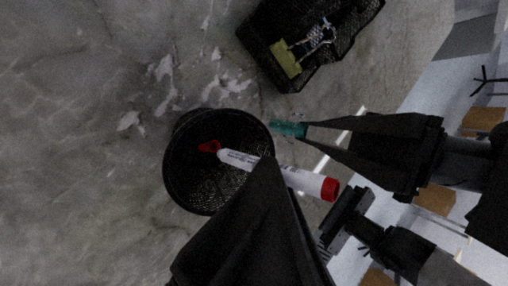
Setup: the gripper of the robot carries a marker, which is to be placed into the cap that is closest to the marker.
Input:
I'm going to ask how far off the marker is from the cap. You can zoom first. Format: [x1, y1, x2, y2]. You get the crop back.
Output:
[160, 110, 260, 210]
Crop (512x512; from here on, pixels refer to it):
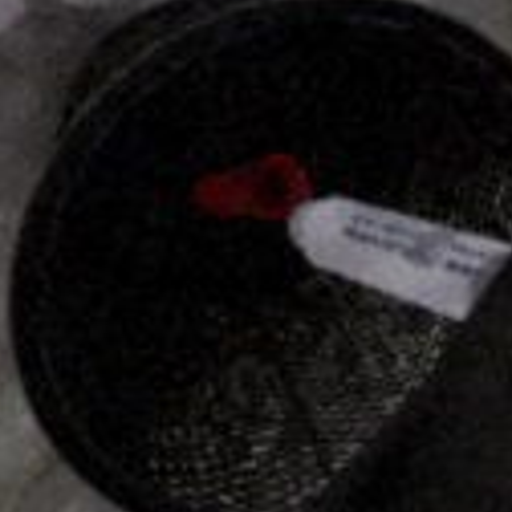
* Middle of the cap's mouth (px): (280, 185)
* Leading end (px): (287, 217)
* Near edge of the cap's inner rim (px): (254, 188)
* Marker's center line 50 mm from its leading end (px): (458, 273)
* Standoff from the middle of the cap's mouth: 10.5 mm
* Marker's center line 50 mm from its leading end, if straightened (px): (450, 203)
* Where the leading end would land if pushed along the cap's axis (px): (261, 219)

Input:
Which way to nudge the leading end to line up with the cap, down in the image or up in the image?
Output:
Up

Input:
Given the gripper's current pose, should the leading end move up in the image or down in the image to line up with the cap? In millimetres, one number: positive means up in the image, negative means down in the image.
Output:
7.0

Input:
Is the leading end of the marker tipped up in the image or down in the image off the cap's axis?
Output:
Up

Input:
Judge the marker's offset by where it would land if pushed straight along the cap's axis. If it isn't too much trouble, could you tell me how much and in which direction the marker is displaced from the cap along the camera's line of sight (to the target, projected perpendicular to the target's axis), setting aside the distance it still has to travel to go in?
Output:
5.6 mm toward the camera

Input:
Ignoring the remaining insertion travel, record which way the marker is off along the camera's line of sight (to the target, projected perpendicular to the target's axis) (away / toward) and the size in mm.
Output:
Toward, 5.6 mm
